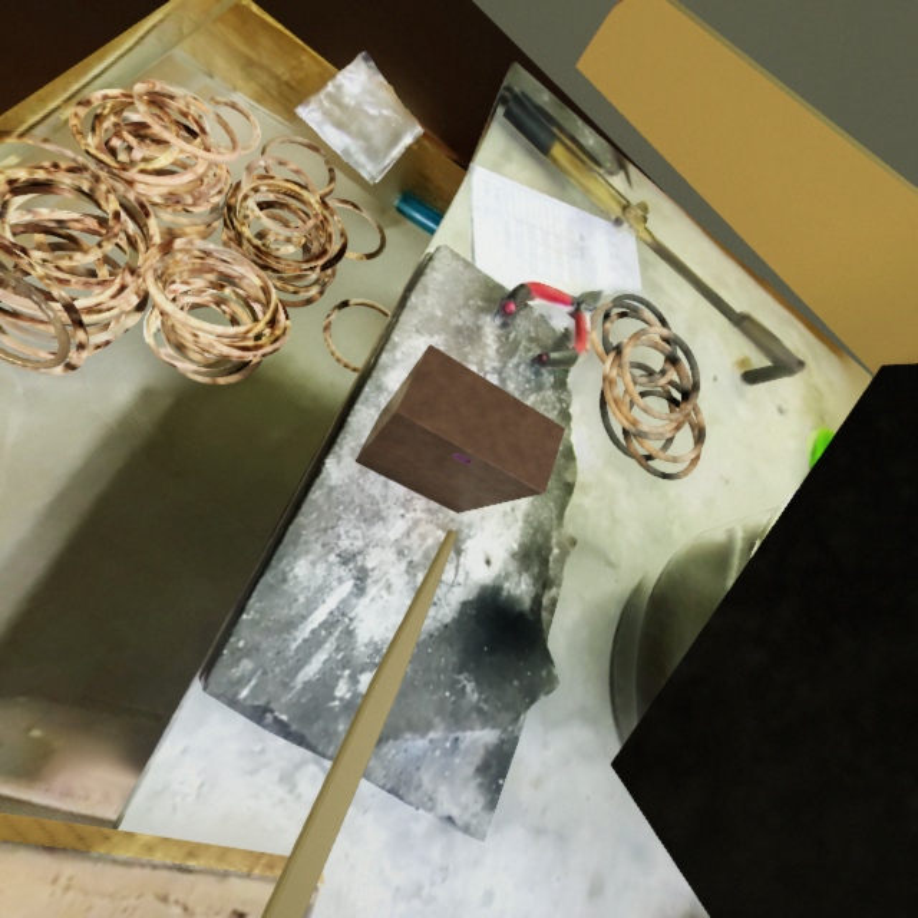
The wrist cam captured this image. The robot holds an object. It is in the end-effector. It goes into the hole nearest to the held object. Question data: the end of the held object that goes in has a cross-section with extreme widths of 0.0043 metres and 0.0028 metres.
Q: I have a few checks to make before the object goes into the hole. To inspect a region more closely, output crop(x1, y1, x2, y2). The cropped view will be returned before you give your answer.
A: crop(320, 390, 580, 650)
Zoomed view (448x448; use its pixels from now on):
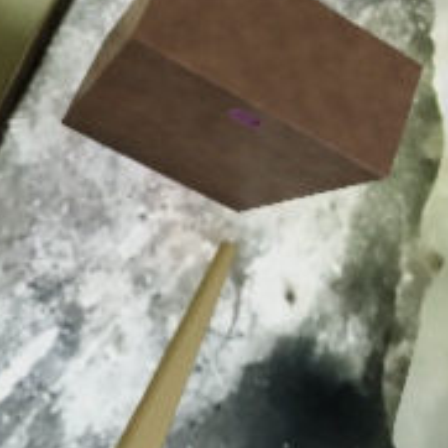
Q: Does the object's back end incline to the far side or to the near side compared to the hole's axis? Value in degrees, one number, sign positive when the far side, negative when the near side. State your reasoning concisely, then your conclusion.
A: If it were straight, the object would be seen about 78° from end-on
It's seen about 75° from end-on
Its back end leans 78 - 75 = 3° to the near side, so its leading end points to the far side
Answer: -3
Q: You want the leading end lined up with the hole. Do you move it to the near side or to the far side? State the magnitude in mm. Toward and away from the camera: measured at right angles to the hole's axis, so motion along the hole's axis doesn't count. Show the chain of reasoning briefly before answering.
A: Leading end at [229, 244], hole at [246, 118]
Gap along the axis ≈ 23.3 mm
Pushed straight in, it lands at [277, 122]
Its miss has a component of 8.7 px to the near side
Scale that way ≈ 2.07 px/mm
Offset = 8.7 / 2.07 = 4.2 mm
Answer: Far side, 4.2 mm
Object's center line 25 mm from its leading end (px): [163, 393]
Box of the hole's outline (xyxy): [228, 109, 263, 128]
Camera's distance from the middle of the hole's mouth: 12.7 cm
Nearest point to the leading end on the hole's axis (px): [197, 236]
